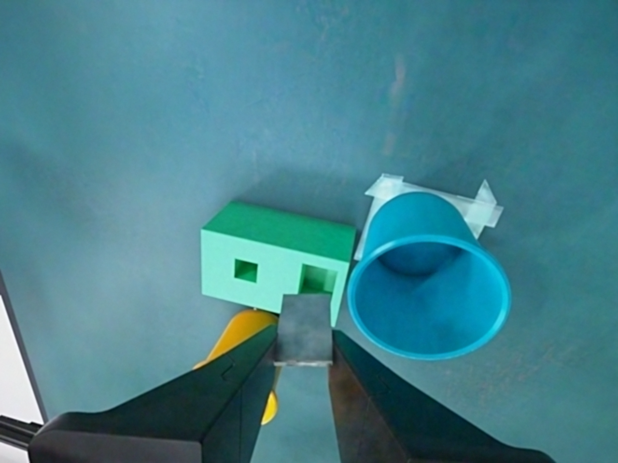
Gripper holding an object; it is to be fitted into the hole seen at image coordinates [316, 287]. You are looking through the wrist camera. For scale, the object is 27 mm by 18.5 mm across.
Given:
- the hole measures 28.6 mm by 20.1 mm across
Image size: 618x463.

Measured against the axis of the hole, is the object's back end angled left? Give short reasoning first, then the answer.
Leading end at (307, 317)
30 mm back along its center line: (303, 386)
If it were straight, that would be at (288, 378)
The difference has a component of 16.7 px right
At about 3.02 px/mm, that's 16.7 / 3.02 = 5.5 mm
Its back end leans asin(5.5 / 30) = 11° that way, so its leading end points left
Answer: No
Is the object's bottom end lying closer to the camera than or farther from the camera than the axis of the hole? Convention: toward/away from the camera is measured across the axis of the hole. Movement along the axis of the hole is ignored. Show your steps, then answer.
Leading end at (307, 317), hole at (316, 287)
Gap along the axis ≈ 48.8 mm
Pushed straight in, it lands at (326, 256)
Its miss has a component of 33.3 px closer to the camera
Scale that way ≈ 1.5 px/mm
Offset = 33.3 / 1.5 = 22.2 mm
Answer: Closer
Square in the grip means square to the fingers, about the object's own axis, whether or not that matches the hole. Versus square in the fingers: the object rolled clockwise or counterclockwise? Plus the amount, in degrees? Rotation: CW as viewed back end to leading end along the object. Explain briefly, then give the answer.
Across its leading end, its midline runs from (284, 317) to (330, 318)
Square in the fingers, that would run from (284, 315) to (330, 319)
So it's rolled about 5° counterclockwise
Answer: Counterclockwise, 5°
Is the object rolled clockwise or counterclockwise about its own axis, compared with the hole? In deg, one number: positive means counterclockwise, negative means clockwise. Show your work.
Across its leading end, its midline runs from (284, 317) to (330, 318)
Matched to the hole, that would run from (284, 315) to (329, 320)
So it's rolled about 8° counterclockwise
Answer: 8
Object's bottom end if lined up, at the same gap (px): (295, 353)
